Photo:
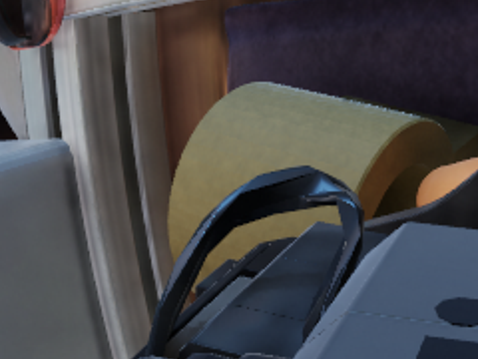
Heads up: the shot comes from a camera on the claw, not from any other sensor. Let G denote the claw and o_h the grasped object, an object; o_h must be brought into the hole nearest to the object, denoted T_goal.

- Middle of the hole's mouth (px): (402, 242)
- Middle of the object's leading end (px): (422, 193)
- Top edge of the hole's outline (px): (425, 165)
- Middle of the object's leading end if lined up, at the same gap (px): (421, 248)
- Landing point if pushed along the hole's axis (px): (402, 187)
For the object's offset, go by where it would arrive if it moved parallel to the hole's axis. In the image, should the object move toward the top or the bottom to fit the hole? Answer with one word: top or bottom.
bottom
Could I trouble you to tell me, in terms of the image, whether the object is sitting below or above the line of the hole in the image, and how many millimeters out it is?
Above, 11 mm
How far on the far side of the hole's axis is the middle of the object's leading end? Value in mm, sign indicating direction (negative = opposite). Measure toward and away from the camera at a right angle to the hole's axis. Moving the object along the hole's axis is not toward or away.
-8
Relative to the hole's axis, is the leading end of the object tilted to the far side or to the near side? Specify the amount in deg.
Far side, 6.1 degrees
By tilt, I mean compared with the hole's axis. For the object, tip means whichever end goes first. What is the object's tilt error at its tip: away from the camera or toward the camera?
The tip is off by 6.1° away from the camera.
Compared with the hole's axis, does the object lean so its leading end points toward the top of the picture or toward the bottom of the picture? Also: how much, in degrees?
Down, 1.4 degrees
